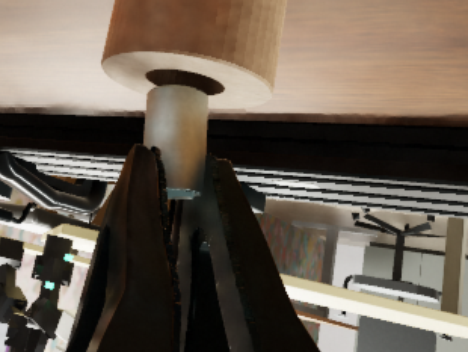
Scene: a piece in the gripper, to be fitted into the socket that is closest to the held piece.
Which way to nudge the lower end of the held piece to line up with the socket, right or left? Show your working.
Leading end at (177, 94), socket at (184, 82)
Gap along the axis ≈ 2.0 mm
Pushed straight in, it lands at (179, 84)
Its miss has a component of 4.8 px left
Scale that way ≈ 4.97 px/mm
Offset = 4.8 / 4.97 = 1.0 mm
Final answer: right
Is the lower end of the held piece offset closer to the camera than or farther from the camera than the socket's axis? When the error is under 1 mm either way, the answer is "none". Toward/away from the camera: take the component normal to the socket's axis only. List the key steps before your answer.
Leading end at (177, 94), socket at (184, 82)
Gap along the axis ≈ 2.0 mm
Pushed straight in, it lands at (179, 84)
Its miss has a component of 3.1 px farther from the camera
Scale that way ≈ 1.4 px/mm
Offset = 3.1 / 1.4 = 2.2 mm
Final answer: farther
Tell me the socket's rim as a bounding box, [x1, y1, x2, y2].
[145, 68, 224, 95]
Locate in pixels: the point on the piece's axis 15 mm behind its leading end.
(173, 166)
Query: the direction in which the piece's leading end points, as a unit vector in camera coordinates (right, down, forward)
[0.10, -0.94, 0.32]
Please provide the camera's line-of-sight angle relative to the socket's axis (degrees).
73
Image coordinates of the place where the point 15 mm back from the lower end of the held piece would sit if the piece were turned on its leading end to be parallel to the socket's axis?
(164, 165)
